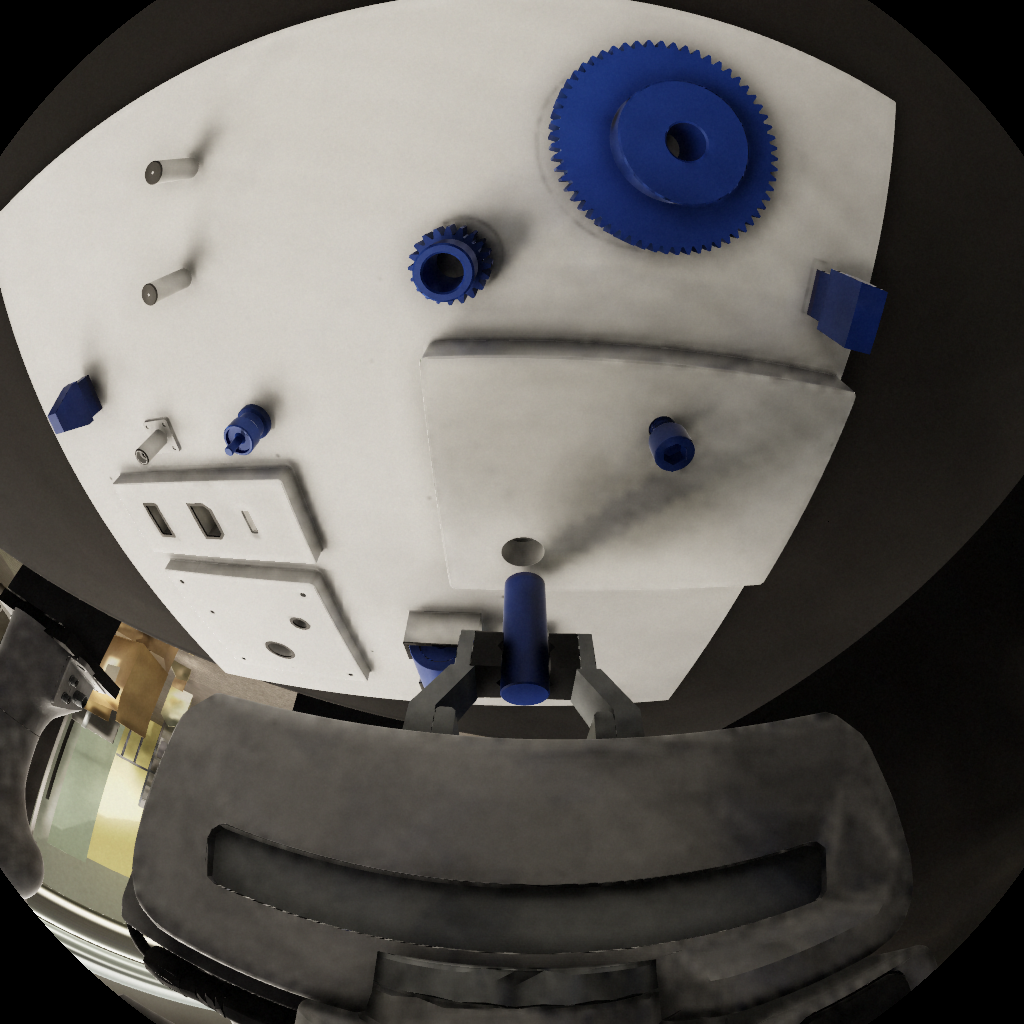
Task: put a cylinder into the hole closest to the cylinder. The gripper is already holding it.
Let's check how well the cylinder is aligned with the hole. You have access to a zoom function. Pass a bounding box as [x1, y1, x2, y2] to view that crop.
[400, 470, 640, 710]
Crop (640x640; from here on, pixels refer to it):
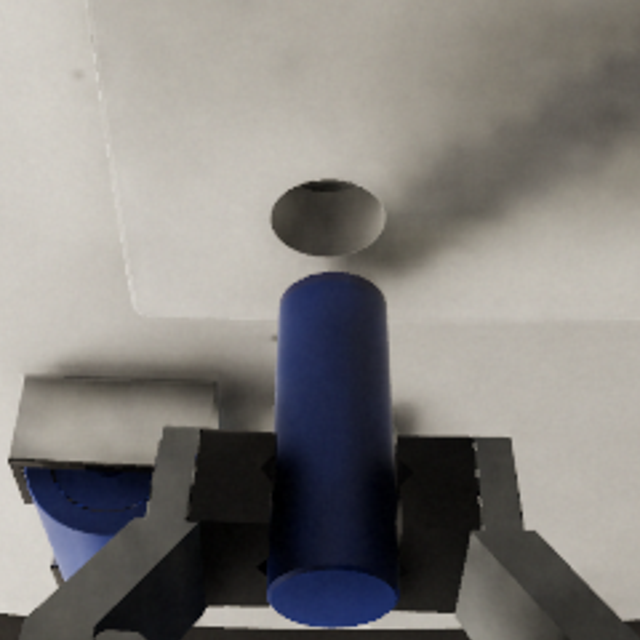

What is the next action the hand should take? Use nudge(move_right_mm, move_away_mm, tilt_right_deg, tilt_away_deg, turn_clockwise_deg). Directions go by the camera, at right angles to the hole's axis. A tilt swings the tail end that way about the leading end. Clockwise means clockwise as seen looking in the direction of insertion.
nudge(-0.7, -10.3, 0, 5, 0)
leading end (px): (332, 307)
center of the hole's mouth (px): (327, 220)
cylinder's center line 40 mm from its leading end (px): (333, 533)
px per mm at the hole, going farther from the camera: 4.6
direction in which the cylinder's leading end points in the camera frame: [0.02, -0.60, 0.80]
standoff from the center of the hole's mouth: 8.4 mm
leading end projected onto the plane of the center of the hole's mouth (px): (332, 265)
